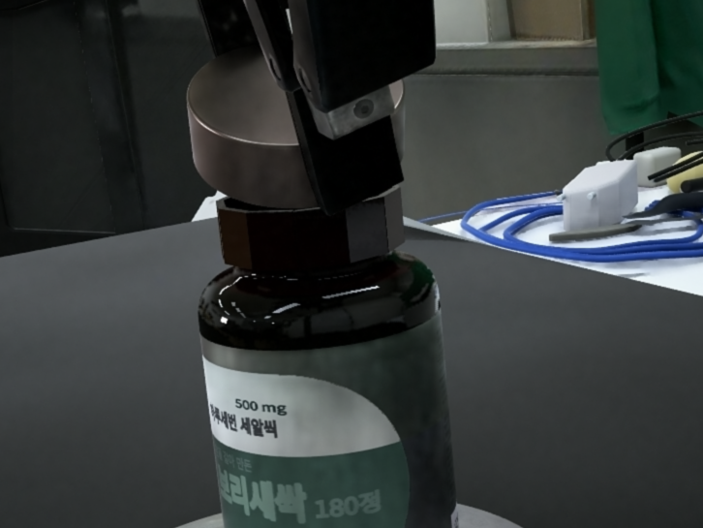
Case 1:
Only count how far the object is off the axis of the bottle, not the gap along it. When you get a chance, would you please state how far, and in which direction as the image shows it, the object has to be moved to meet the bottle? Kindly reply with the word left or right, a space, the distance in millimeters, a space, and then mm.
right 1.0 mm

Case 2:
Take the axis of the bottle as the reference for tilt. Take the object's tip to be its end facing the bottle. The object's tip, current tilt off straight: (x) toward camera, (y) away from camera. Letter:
y

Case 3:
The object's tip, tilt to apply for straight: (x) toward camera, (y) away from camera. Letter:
x

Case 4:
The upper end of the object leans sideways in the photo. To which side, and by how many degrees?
Right, 2.6°
